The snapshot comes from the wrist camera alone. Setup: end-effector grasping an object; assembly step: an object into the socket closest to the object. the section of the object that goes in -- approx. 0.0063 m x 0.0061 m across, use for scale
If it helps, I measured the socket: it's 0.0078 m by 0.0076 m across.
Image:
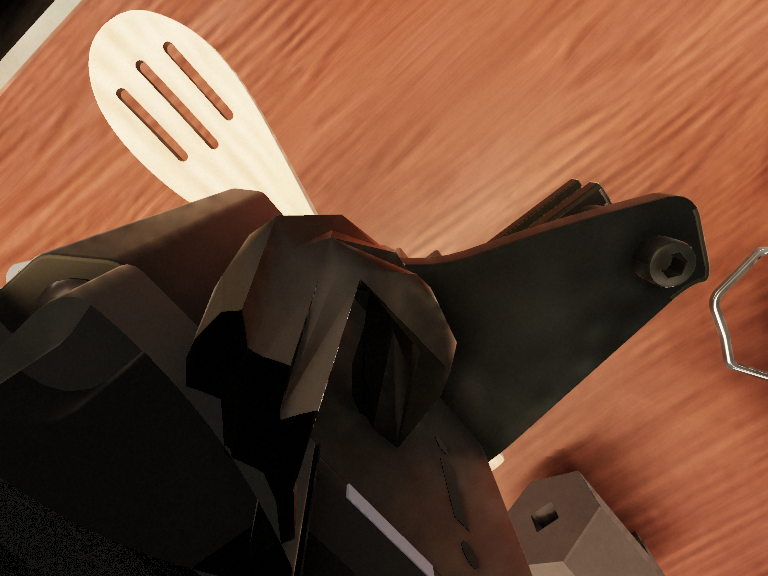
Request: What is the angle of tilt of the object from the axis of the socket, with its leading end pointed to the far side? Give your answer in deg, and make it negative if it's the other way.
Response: 8

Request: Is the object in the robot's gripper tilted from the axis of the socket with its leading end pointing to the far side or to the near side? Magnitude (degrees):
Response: far side, 8°

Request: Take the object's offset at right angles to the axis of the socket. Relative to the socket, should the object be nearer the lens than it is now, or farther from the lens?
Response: Farther

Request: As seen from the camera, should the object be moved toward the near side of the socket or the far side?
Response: far

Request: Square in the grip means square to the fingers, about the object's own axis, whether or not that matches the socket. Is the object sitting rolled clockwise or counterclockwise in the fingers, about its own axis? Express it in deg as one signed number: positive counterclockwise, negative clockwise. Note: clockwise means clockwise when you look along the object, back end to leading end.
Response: 1

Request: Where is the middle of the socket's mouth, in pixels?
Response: [544, 516]

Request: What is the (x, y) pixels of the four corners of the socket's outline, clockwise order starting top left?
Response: [530, 515], [551, 501], [559, 517], [536, 532]

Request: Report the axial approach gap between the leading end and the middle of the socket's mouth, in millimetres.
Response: 24.7 mm

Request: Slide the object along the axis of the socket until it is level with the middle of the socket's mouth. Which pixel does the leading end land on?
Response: [548, 524]

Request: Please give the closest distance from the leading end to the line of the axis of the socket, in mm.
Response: 3.6 mm
